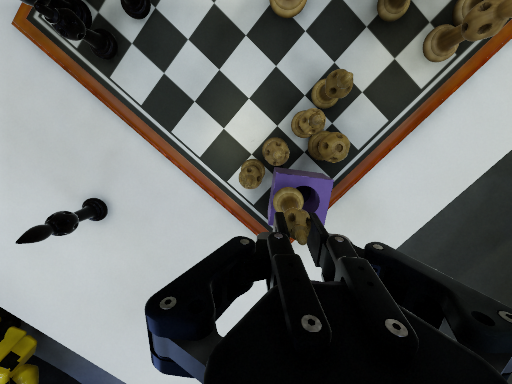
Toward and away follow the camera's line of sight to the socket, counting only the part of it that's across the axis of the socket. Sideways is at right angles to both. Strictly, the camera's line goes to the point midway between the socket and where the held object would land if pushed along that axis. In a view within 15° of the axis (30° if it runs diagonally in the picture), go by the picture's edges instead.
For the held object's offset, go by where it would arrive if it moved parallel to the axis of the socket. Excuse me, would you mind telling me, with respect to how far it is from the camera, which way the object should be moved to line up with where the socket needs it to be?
Farther from the camera
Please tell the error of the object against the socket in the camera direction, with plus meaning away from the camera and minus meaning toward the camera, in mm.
-9.1 mm
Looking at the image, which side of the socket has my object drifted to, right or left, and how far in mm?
Left, 12.0 mm
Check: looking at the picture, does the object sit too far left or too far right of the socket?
Too far left
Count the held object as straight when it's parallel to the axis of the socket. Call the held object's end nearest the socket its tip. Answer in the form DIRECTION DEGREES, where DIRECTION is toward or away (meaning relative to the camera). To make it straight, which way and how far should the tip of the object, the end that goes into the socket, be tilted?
away 6.5
